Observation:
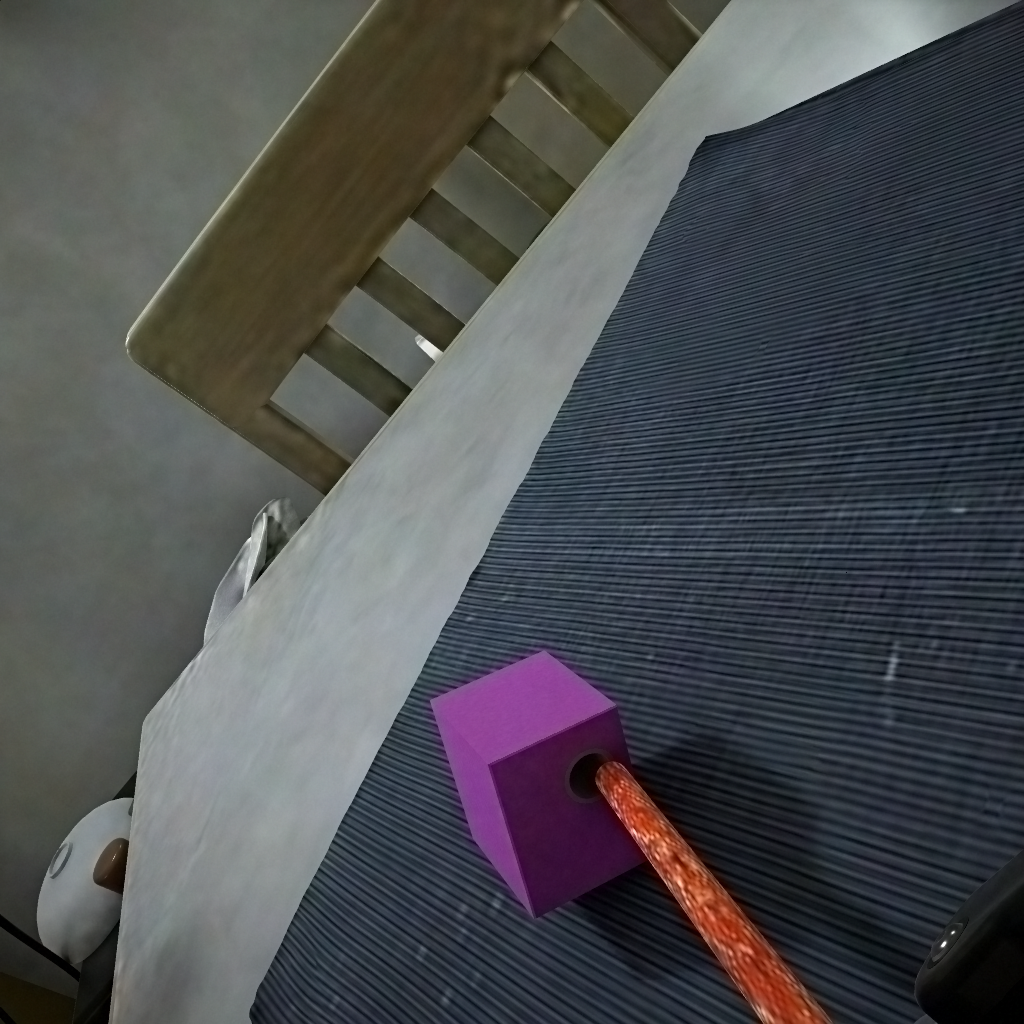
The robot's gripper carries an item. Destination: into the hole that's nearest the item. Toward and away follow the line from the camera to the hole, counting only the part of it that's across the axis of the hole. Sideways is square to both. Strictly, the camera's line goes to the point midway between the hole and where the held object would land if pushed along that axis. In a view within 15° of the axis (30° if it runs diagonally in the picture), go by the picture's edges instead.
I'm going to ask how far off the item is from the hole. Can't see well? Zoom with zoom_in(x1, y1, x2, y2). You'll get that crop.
zoom_in(530, 670, 670, 810)
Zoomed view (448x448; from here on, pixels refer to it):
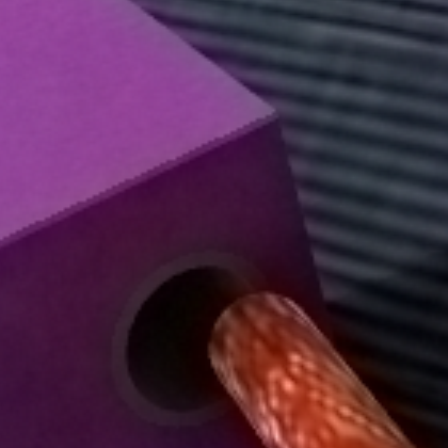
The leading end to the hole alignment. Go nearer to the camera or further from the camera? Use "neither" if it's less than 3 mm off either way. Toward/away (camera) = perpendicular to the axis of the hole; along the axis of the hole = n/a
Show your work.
Leading end at [260, 343], hole at [195, 339]
Gap along the axis ≈ 1.8 mm
Pushed straight in, it lands at [249, 334]
Its miss has a component of 37.8 px further from the camera
Scale that way ≈ 10.08 px/mm
Offset = 37.8 / 10.08 = 3.7 mm
Answer: nearer
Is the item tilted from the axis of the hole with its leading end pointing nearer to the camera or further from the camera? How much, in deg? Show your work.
Leading end at [260, 343]
10 mm back along its center line: [292, 385]
If it were straight, that would be at [320, 397]
The difference has a component of 26.4 px nearer to the camera
At about 10.3 px/mm, that's 26.4 / 10.3 = 2.6 mm
Its tail end leans asin(2.6 / 10) = 15° that way, so its leading end points further from the camera
Answer: 15° further
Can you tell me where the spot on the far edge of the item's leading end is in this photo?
[296, 377]
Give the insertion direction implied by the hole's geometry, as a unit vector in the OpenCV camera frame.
[-0.39, -0.20, 0.90]
